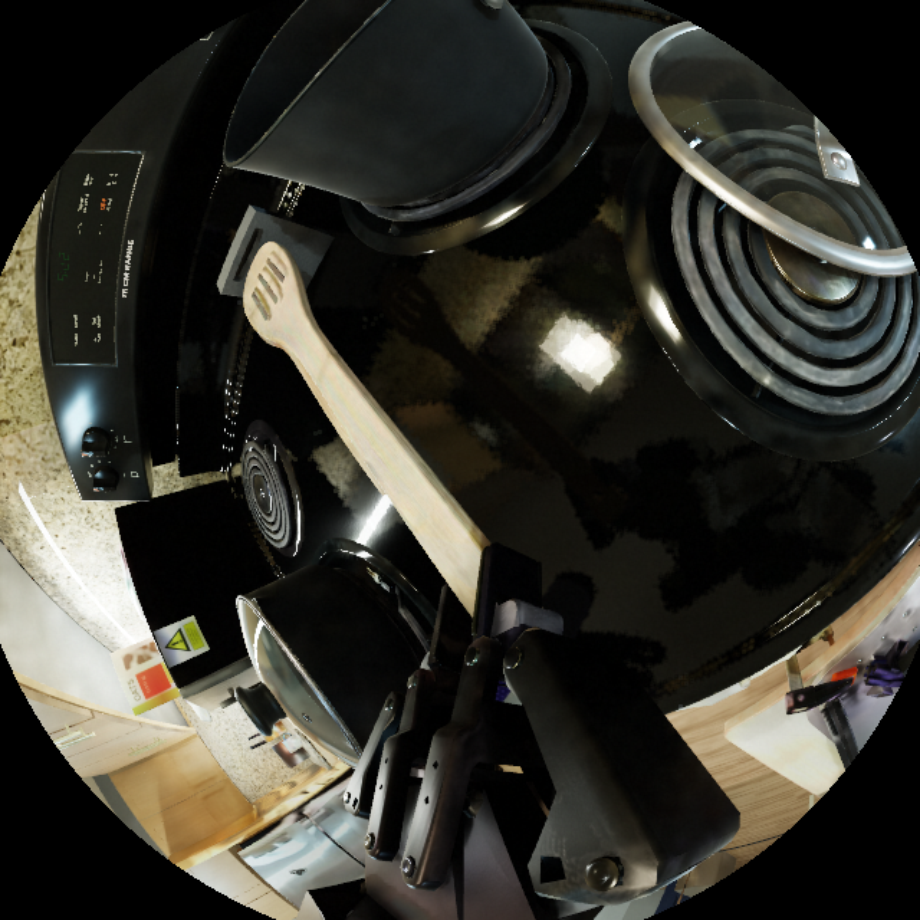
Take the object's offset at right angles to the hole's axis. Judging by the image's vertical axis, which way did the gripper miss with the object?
Down

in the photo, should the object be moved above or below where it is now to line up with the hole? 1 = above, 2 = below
1
